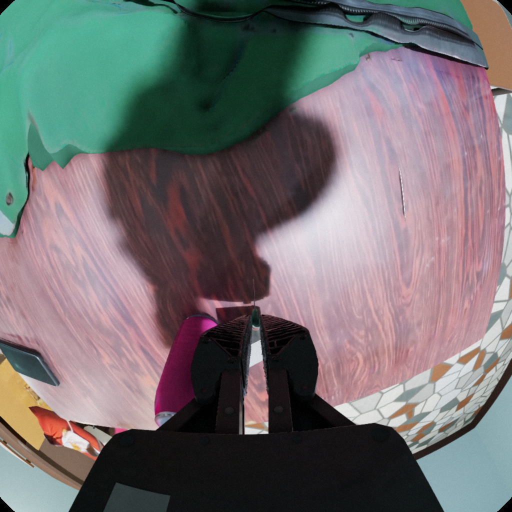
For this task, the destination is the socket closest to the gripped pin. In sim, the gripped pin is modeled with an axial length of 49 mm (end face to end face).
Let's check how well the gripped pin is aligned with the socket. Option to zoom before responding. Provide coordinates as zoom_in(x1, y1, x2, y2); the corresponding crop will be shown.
zoom_in(210, 280, 310, 380)
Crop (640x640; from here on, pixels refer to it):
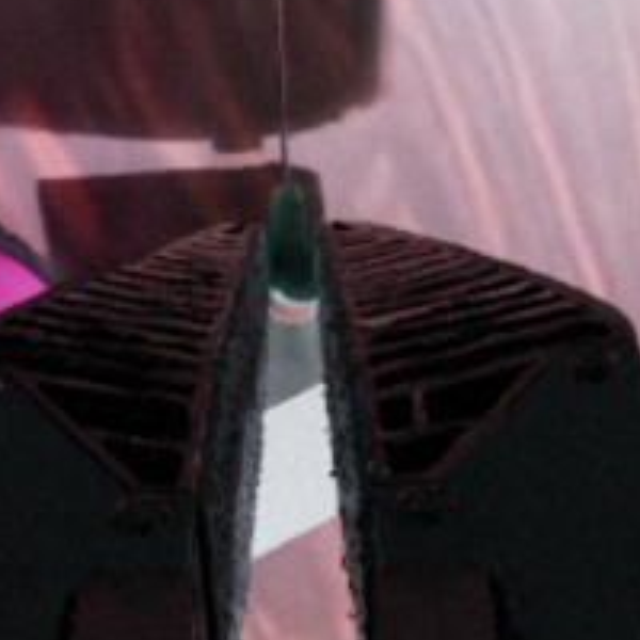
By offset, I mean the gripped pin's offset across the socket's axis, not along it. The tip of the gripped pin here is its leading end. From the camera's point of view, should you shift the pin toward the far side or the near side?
The near side
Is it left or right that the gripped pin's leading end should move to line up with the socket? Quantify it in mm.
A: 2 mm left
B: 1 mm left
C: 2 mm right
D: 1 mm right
B
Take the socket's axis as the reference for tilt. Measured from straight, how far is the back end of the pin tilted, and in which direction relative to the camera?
2°, away from the camera
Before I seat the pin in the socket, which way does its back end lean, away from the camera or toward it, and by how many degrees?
Away from the camera, by 2 degrees.
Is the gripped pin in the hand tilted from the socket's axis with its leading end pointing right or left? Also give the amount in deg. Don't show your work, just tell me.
Right, 1°
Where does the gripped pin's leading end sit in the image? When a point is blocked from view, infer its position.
[294, 301]
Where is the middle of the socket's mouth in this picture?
[288, 334]
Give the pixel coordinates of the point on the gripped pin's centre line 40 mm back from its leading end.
[277, 60]
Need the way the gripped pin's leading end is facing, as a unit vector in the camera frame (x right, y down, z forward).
[0.04, 0.82, 0.57]
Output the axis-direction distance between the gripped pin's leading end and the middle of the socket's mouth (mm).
3 mm
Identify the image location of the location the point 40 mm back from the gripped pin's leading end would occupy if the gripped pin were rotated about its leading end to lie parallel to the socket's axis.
[283, 69]
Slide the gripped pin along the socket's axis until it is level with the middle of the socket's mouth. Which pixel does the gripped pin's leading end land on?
[294, 314]
